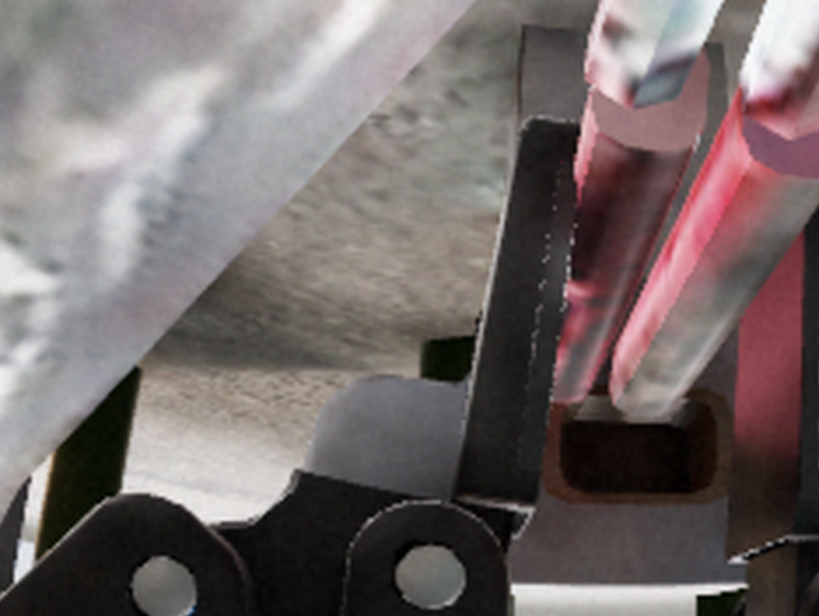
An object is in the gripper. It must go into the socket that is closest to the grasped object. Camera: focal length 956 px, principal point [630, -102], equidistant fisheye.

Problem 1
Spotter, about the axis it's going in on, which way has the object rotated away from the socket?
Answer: Clockwise

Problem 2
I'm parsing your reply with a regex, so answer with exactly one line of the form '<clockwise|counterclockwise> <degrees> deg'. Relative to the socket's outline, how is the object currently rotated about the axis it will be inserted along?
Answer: clockwise 6.9 deg

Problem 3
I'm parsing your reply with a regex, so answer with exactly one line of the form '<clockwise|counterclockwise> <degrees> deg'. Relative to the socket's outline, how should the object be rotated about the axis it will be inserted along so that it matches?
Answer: counterclockwise 6.9 deg

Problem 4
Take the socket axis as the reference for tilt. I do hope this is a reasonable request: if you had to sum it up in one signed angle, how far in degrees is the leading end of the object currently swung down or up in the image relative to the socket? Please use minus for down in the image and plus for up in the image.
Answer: -5.0°

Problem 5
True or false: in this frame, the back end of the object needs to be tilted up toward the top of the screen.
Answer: False

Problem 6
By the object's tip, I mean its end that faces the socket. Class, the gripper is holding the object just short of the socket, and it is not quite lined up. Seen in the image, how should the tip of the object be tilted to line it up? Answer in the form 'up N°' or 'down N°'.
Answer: up 5.0°

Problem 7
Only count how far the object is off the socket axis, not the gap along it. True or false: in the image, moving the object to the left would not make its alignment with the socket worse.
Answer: False

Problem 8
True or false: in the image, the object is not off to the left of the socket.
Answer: False

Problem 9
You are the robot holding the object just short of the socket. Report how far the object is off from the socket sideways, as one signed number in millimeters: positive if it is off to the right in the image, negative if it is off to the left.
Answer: -7.2 mm

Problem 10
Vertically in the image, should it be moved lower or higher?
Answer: Lower
